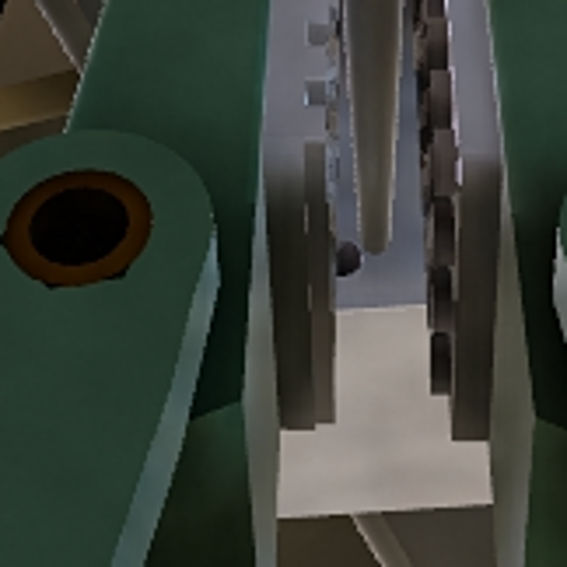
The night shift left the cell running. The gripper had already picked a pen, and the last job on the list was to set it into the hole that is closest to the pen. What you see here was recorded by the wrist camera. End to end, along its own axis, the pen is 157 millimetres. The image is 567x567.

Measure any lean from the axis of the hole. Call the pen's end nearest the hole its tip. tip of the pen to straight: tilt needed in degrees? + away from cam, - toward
-10°
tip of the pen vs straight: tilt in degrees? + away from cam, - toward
+10°
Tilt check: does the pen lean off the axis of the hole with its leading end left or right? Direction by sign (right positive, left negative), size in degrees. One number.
1
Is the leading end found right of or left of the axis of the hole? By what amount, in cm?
0.45 cm right
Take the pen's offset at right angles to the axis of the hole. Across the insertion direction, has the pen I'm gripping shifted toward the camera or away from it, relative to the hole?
It has shifted toward the camera.
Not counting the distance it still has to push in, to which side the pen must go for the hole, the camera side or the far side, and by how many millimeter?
To the far side, 2.2 mm.
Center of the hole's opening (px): x=340, y=257
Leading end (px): x=374, y=244
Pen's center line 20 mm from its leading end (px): x=374, y=156
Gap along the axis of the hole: 0.56 cm
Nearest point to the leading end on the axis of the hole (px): x=340, y=228
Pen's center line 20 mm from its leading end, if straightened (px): x=377, y=132
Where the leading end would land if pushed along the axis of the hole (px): x=374, y=273
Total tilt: 11°
